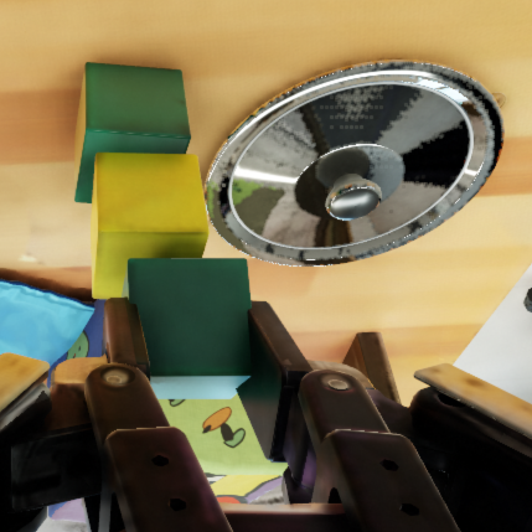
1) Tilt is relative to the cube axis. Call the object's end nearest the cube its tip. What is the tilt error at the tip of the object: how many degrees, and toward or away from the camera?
15° toward the camera
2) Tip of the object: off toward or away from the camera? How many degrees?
Toward, 15°
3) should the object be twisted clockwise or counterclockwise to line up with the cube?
clockwise
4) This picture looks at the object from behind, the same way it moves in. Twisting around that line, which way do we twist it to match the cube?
Clockwise.
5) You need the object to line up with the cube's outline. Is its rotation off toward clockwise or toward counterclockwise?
It's off toward counterclockwise.
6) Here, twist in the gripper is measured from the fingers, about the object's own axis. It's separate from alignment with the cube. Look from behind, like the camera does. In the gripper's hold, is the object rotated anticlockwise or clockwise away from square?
It's rotated anticlockwise by 2 degrees.
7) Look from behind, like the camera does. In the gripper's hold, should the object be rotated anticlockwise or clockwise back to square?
It should be rotated clockwise by 2 degrees.
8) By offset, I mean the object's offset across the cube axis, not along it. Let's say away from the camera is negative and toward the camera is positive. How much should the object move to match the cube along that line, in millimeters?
-3 mm
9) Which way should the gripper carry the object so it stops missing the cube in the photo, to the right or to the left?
It should carry it to the left.
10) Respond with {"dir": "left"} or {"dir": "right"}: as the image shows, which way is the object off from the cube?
{"dir": "right"}
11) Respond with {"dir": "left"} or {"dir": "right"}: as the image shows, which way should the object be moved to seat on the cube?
{"dir": "left"}
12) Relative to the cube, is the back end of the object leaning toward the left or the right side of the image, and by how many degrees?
Toward the left side, 3 degrees
